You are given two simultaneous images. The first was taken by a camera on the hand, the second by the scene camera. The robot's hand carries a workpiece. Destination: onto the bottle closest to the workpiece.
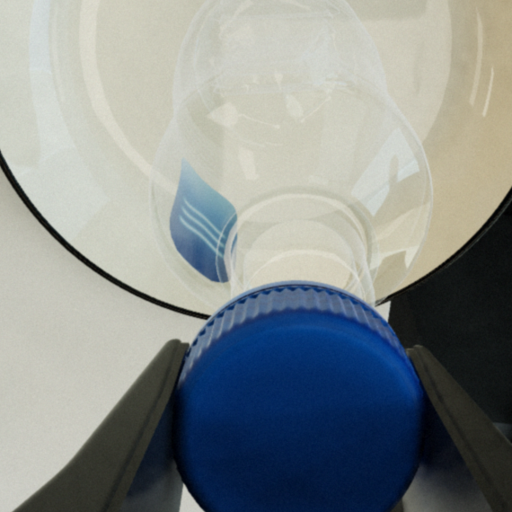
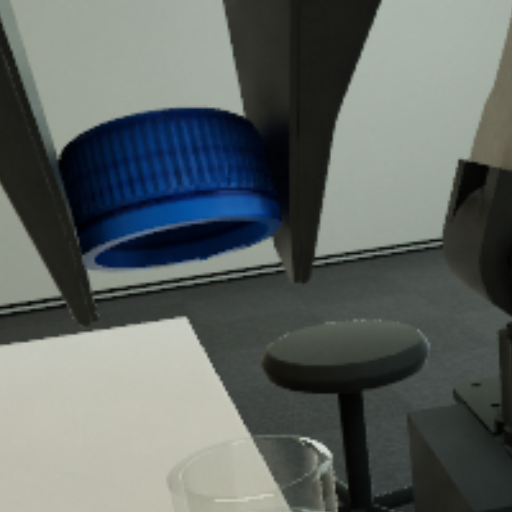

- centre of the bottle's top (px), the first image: [303, 307]
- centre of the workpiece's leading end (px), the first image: [296, 392]
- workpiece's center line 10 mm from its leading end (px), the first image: [298, 418]
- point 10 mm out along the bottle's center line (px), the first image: [307, 339]
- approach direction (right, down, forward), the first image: [-0.09, -0.57, 0.82]
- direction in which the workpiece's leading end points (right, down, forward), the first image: [-0.07, -0.24, 0.97]
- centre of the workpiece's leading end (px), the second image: [183, 245]
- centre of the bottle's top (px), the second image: [249, 464]
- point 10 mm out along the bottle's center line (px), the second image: [240, 407]
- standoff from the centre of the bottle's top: 34.9 mm
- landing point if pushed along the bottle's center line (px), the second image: [217, 449]
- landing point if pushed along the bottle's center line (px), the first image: [285, 262]
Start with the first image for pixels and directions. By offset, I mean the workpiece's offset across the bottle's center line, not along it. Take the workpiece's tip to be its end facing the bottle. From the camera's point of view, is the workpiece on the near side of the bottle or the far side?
The near side.
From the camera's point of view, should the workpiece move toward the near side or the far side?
Toward the far side.
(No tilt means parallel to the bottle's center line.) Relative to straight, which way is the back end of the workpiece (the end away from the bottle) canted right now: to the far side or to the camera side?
Camera side
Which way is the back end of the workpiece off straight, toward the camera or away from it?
Toward the camera, by 21°.
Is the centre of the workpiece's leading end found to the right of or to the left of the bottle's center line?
left
